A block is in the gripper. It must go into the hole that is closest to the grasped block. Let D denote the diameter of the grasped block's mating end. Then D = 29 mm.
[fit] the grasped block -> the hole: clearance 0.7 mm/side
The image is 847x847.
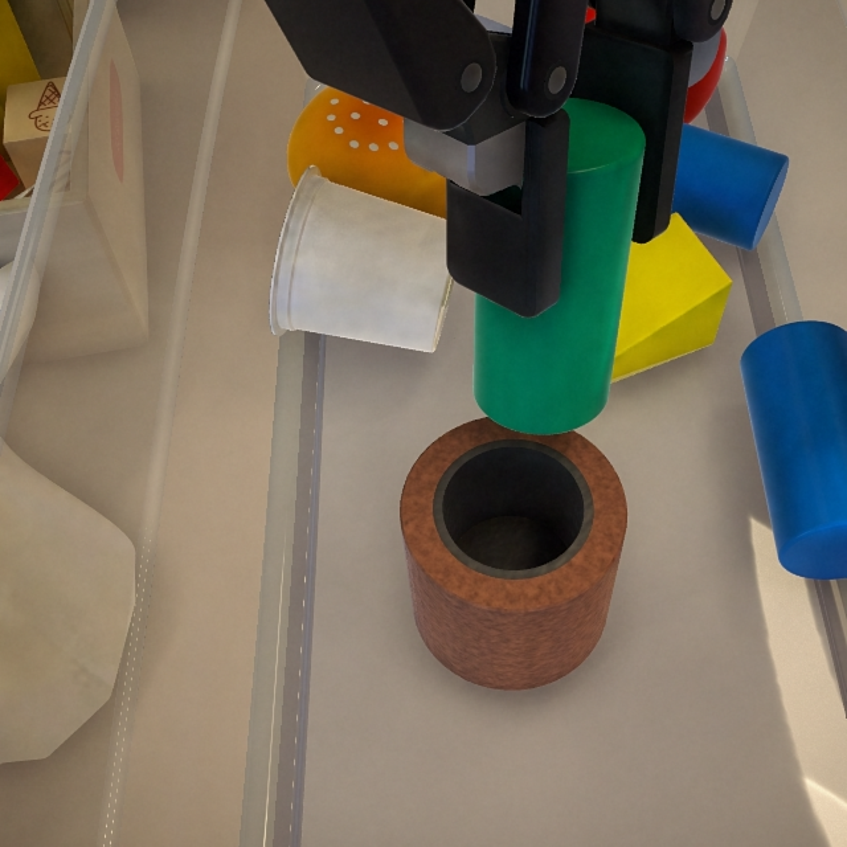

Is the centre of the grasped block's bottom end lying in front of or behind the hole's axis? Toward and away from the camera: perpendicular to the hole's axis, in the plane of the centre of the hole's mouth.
Behind
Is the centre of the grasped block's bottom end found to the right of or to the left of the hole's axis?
Right
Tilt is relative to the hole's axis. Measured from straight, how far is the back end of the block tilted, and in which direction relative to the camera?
14.1°, away from the camera
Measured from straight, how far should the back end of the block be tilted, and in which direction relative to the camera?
14.1°, toward the camera
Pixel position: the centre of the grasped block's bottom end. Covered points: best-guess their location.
(540,391)
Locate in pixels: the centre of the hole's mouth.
(512,506)
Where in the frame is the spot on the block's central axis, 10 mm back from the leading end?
(543,354)
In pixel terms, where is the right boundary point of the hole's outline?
(584,510)
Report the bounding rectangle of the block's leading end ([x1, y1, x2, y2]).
[472, 350, 608, 437]
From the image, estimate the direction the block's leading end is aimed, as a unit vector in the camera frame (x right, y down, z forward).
[0.02, 0.75, 0.66]
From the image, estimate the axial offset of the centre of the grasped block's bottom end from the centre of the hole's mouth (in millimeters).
16.6
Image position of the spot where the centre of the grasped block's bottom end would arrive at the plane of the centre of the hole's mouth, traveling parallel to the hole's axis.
(537,435)
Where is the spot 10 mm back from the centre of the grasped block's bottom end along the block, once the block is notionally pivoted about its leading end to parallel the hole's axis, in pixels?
(542,362)
